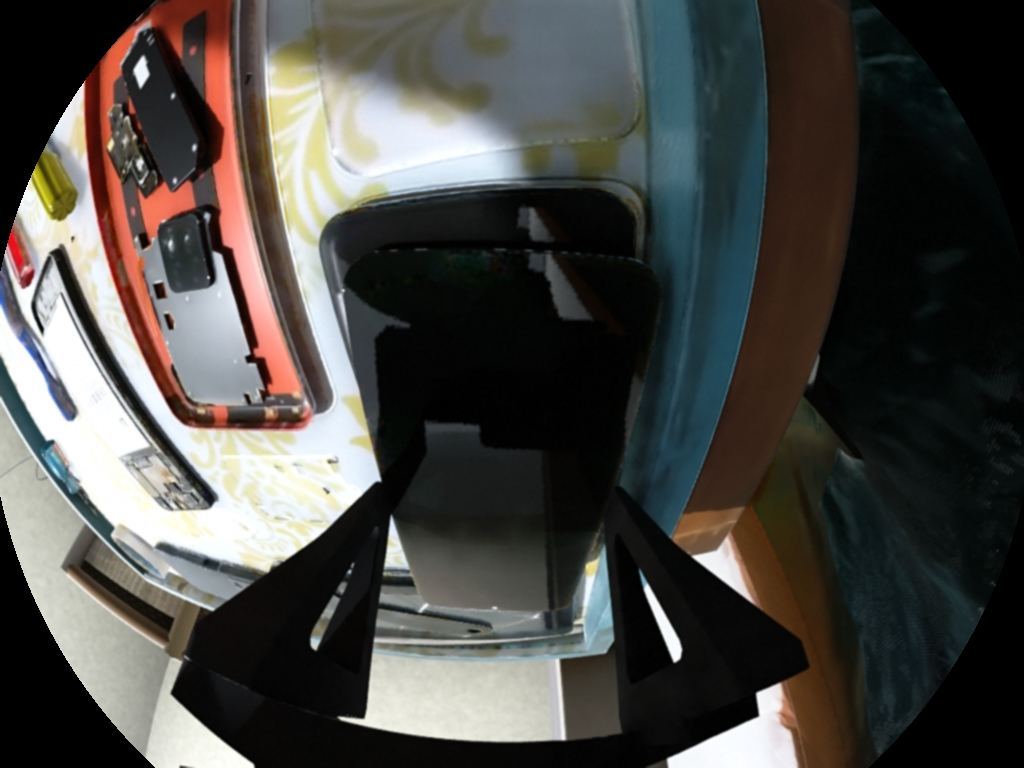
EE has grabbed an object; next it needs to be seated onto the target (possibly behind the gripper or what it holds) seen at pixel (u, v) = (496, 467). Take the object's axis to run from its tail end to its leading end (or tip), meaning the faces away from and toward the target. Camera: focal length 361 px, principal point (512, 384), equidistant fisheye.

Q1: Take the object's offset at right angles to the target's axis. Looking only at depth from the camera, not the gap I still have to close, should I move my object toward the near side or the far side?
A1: Toward the near side.
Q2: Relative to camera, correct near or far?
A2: Near
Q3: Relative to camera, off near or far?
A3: Far
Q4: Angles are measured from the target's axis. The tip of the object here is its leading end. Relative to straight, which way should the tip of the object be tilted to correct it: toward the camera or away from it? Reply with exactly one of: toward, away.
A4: toward
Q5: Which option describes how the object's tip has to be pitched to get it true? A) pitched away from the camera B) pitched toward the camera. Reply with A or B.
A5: B
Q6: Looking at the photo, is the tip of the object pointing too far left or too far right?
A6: It's pointing too far right.
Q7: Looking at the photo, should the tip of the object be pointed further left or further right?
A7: It should be pointed further left.
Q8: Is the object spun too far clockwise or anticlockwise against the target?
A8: clockwise
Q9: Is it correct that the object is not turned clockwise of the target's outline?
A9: No
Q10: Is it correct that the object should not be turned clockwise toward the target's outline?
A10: Yes
